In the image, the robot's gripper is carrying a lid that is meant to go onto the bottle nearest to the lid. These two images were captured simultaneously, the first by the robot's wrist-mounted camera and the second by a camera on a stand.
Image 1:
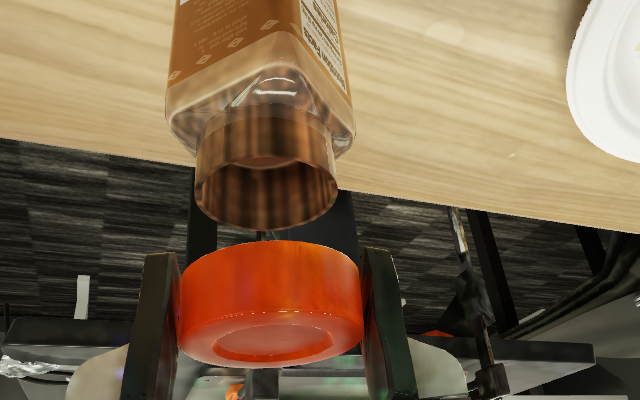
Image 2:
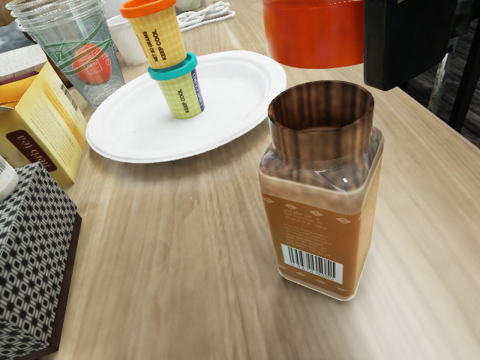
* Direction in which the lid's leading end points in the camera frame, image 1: [-0.08, -0.84, 0.53]
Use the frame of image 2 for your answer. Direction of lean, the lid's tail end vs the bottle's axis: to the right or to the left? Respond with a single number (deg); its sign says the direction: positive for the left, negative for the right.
0
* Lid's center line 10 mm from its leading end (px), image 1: [272, 319]
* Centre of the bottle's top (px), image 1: [267, 196]
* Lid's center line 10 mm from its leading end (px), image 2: [335, 4]
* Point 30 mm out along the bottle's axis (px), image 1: [270, 306]
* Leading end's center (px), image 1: [271, 281]
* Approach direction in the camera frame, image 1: [-0.08, -0.85, 0.53]
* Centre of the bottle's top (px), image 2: [318, 104]
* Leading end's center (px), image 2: [335, 38]
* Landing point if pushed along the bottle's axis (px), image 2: [335, 95]
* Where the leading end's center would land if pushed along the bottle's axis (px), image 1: [268, 211]
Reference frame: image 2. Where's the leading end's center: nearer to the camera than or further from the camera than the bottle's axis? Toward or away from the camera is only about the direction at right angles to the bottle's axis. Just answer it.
Further
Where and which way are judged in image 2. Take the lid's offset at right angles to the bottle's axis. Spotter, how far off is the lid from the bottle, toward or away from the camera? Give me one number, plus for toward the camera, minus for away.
-5.0 mm
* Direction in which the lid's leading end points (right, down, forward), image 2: [0.20, 0.72, 0.66]
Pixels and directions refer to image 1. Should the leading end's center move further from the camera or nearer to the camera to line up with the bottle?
Nearer
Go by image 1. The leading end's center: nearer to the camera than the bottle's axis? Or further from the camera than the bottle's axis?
Further
